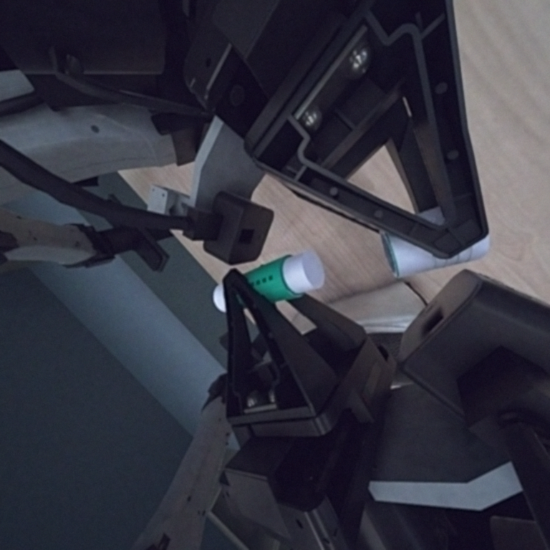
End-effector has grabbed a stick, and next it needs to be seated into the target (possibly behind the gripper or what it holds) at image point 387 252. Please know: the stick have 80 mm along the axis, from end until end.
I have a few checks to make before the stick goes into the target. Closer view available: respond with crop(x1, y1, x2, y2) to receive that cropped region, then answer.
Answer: crop(200, 140, 440, 380)
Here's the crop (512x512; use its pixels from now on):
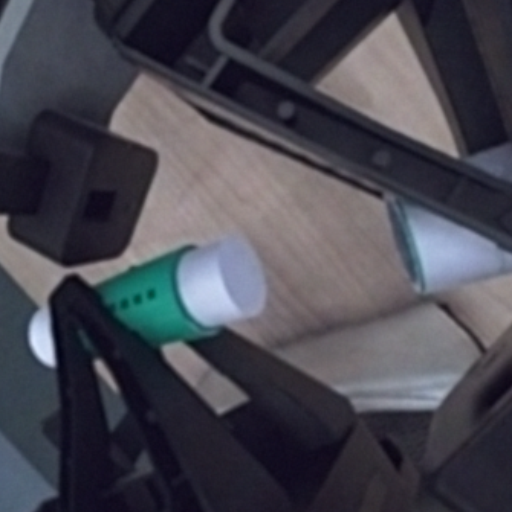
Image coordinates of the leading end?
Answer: (243, 274)
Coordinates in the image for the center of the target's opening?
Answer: (401, 240)
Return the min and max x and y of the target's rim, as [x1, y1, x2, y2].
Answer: [385, 194, 418, 286]
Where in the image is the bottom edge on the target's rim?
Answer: (416, 287)
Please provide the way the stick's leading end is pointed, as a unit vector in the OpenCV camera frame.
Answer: [0.72, -0.26, -0.65]
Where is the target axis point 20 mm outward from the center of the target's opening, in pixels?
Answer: (308, 267)
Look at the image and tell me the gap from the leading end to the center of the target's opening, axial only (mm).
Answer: 33 mm
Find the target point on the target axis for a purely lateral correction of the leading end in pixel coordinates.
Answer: (255, 282)
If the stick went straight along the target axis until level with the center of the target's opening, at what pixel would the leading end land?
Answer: (403, 226)
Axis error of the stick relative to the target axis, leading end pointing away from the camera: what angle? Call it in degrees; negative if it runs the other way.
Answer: -14.6
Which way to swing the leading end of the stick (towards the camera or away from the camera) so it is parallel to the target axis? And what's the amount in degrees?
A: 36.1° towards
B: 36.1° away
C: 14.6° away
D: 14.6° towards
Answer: C
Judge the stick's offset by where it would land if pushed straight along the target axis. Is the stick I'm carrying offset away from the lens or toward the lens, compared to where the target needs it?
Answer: It's offset toward the lens.
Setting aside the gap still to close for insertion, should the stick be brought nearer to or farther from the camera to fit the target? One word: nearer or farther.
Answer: farther
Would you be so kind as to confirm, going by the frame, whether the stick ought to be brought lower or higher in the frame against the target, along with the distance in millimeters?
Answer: Lower, 3 mm
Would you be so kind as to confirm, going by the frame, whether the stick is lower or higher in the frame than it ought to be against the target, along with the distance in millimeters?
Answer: Higher, 3 mm
